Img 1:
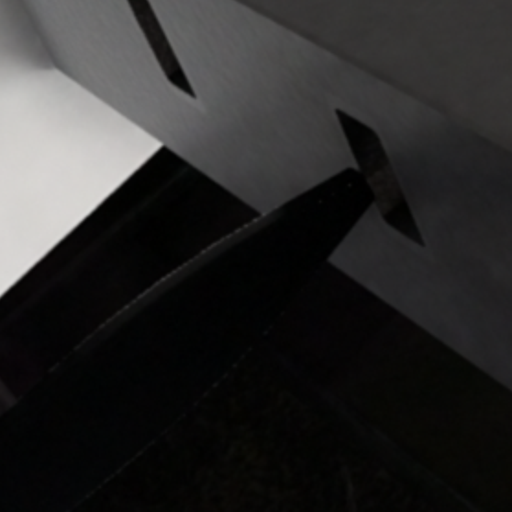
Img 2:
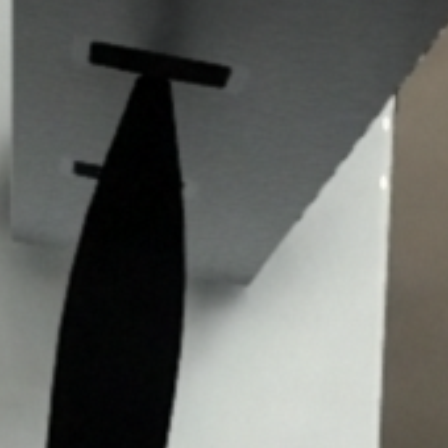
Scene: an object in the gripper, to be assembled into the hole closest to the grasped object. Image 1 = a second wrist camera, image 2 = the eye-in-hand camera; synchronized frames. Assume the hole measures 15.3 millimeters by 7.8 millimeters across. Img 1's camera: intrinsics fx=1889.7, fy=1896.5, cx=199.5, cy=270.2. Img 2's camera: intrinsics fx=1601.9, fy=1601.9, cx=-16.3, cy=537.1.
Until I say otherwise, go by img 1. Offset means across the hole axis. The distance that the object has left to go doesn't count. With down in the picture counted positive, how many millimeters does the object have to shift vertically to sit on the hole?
0.6 mm

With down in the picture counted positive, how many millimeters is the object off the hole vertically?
-0.6 mm

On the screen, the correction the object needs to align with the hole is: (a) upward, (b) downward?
(b) downward

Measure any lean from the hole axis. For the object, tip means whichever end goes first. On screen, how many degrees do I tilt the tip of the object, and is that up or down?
4°, down

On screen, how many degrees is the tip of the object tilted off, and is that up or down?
4°, up

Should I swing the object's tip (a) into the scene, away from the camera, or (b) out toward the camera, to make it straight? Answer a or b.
a

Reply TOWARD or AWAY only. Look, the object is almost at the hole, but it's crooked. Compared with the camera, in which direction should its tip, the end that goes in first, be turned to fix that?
AWAY

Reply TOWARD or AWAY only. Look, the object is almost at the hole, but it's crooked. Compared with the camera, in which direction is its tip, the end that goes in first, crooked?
TOWARD
